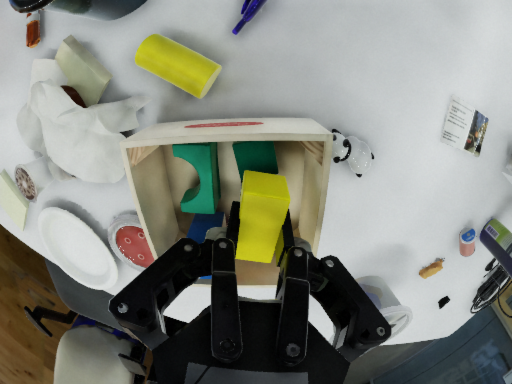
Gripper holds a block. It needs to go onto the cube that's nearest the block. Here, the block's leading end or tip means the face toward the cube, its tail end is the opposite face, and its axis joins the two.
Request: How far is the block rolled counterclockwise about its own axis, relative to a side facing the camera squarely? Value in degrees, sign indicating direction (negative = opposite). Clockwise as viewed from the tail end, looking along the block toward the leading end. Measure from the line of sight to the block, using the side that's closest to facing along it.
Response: -8

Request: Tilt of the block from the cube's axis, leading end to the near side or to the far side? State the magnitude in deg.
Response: 5° to the near side

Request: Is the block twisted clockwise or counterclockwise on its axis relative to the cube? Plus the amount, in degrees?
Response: 1° clockwise

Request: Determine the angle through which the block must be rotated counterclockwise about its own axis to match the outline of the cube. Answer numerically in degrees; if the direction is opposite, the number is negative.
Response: +1
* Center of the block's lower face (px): [258, 207]
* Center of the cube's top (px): [257, 202]
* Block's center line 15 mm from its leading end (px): [257, 219]
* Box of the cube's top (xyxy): [236, 182, 281, 220]
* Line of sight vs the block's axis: 37°
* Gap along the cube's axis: 7 mm
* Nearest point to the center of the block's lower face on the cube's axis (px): [258, 206]
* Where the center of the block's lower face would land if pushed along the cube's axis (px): [258, 202]
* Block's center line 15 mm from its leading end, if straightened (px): [258, 218]
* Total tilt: 5°
